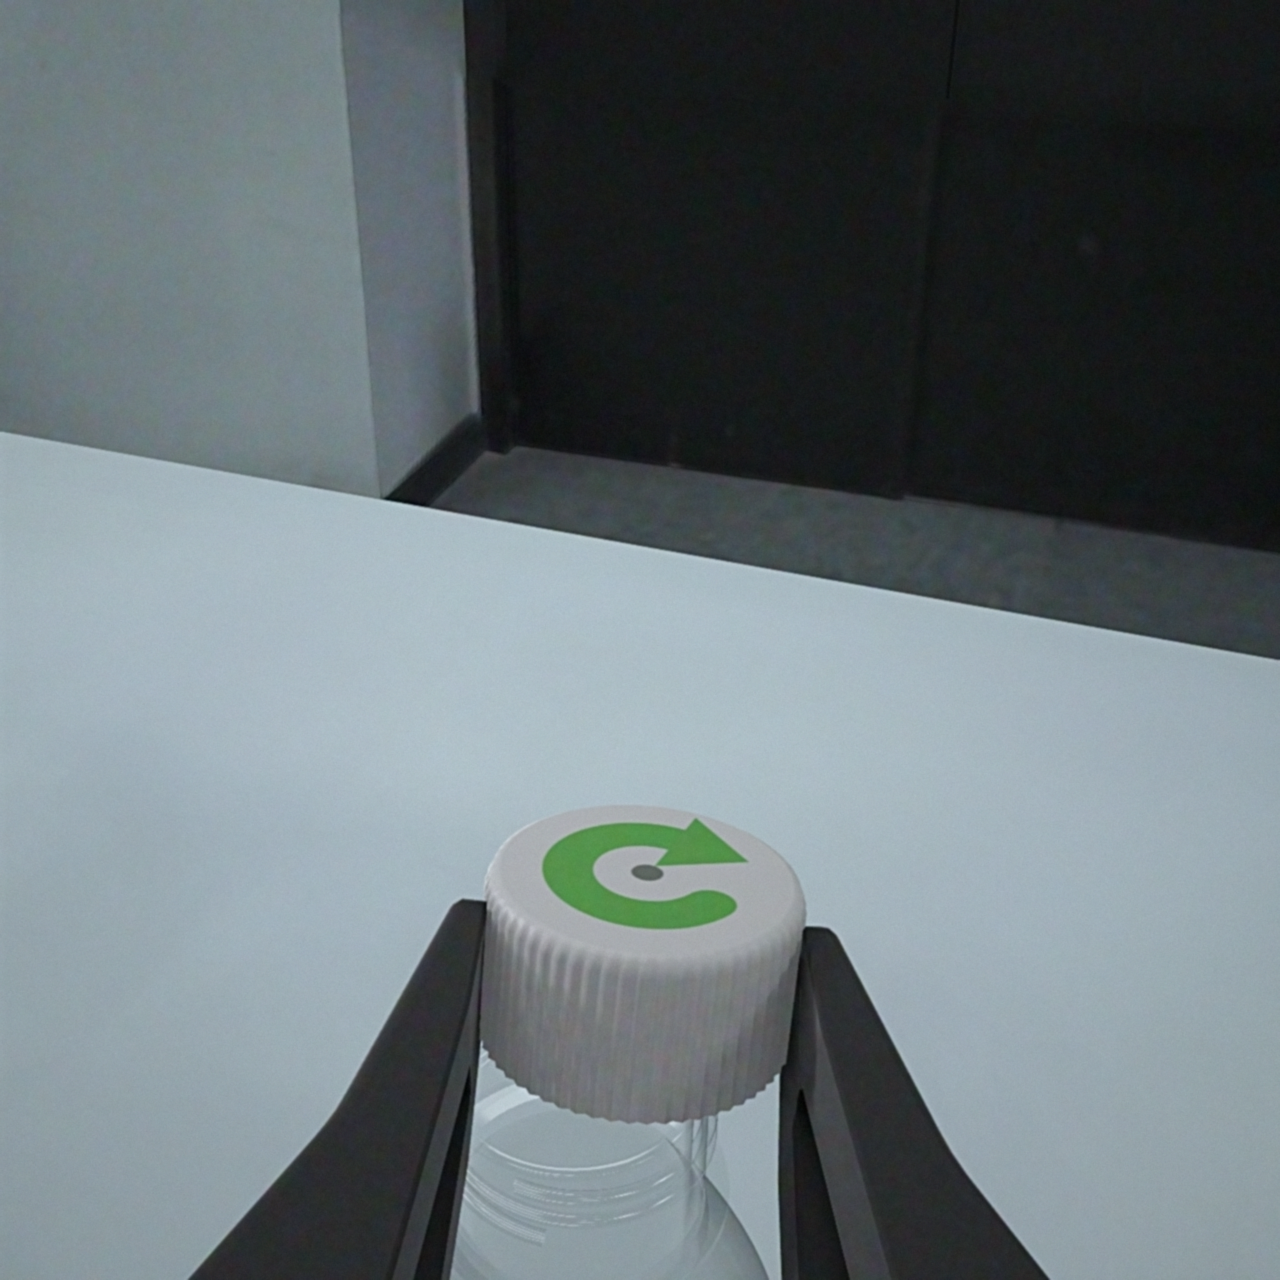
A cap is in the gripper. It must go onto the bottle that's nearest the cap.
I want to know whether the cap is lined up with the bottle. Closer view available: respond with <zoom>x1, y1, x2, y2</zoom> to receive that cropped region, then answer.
<zoom>220, 560, 940, 1280</zoom>
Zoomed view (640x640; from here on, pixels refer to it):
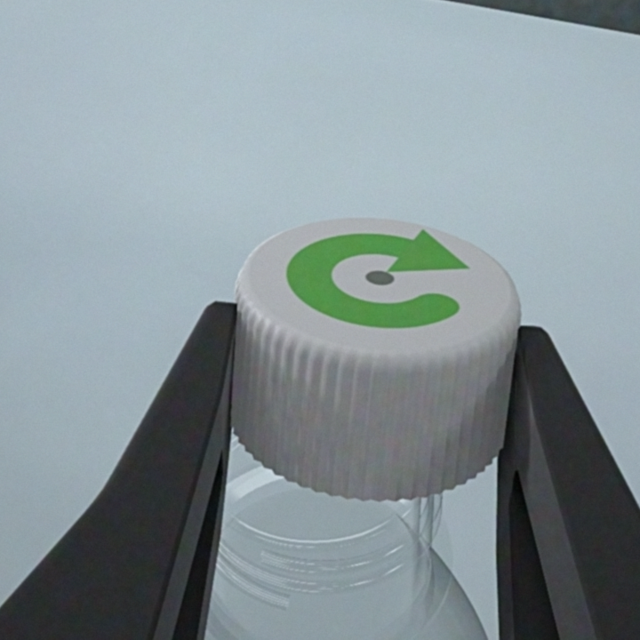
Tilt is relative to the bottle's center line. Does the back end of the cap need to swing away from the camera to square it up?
No
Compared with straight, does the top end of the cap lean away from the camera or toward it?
away
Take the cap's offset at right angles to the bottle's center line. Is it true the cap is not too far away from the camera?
No
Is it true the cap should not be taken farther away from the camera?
Yes
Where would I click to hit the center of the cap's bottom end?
[367, 409]
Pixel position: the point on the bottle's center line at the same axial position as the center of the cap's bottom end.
[314, 420]
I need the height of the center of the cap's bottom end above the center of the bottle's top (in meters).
0.005 m
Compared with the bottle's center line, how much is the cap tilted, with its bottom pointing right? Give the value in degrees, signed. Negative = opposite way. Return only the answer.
-4
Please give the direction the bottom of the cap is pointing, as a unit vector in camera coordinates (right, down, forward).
[-0.08, 0.93, 0.35]
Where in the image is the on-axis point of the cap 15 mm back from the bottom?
[378, 293]
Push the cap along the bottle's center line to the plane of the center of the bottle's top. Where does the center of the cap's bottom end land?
[366, 441]
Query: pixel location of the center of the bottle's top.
[315, 452]
